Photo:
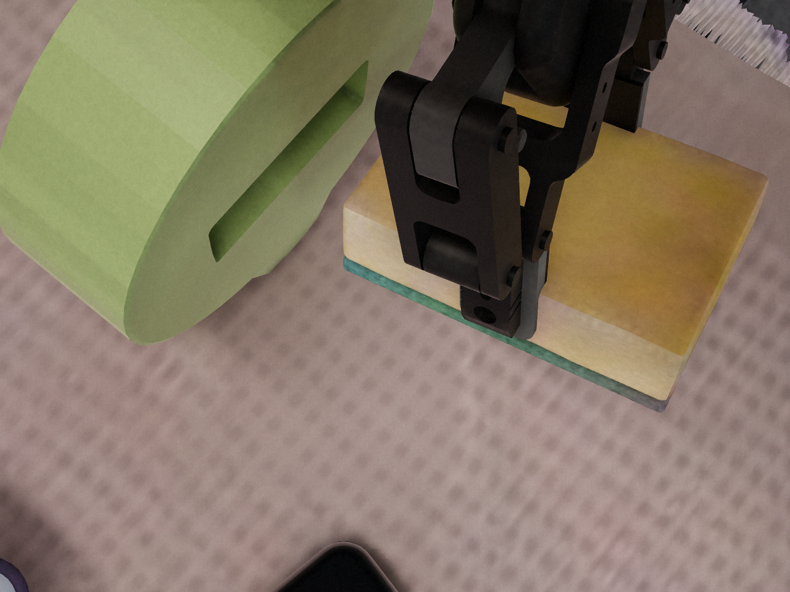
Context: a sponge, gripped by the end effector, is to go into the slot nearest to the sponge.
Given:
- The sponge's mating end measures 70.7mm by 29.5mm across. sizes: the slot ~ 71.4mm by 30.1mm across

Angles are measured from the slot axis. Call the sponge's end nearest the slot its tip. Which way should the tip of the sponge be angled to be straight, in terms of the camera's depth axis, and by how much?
Toward the camera, 10°
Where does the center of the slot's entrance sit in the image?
[291, 162]
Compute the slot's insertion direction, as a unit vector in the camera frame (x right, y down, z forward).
[-0.78, -0.62, 0.10]
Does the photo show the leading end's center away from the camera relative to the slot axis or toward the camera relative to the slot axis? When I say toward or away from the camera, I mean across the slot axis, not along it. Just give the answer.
Away
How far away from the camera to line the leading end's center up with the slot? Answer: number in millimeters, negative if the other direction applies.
-5.6
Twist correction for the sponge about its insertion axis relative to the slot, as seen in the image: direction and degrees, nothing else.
counterclockwise 15°
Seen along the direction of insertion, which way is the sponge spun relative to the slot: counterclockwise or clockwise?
It's spun clockwise.
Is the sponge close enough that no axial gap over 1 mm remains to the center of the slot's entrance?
No
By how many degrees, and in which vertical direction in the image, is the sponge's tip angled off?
14° down
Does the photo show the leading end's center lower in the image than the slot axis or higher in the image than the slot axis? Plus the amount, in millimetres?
Higher, 20.3 mm
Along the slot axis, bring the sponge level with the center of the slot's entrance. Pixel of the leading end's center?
[336, 110]
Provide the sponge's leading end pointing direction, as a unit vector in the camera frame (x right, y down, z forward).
[-0.87, -0.40, 0.28]
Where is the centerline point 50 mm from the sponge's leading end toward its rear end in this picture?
[551, 222]
